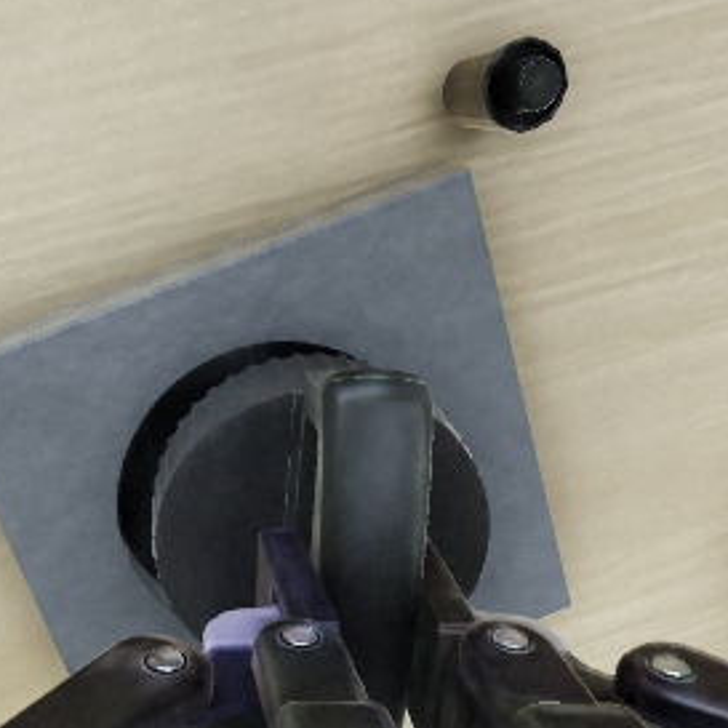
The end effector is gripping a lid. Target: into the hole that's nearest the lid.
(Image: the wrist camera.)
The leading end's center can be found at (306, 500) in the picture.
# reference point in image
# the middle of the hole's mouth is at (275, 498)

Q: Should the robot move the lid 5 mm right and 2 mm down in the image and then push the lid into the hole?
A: Not yet. That move goes the wrong way. Swing the lid's tail end 8 deg right and 4 deg up in the image, pivoting on its leading end. Move the lid 5 mm left and 2 mm down in the image. Then guide it straight in.
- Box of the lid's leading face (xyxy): [152, 351, 462, 633]
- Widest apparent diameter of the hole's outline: 318 px
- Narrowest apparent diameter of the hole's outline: 288 px
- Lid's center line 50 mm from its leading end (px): (346, 622)
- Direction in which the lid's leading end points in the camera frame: [0.01, -0.38, 0.93]
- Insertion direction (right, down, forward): [-0.13, -0.31, 0.94]
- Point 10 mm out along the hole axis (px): (286, 514)
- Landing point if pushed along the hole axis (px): (298, 490)
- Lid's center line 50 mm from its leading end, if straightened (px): (388, 603)
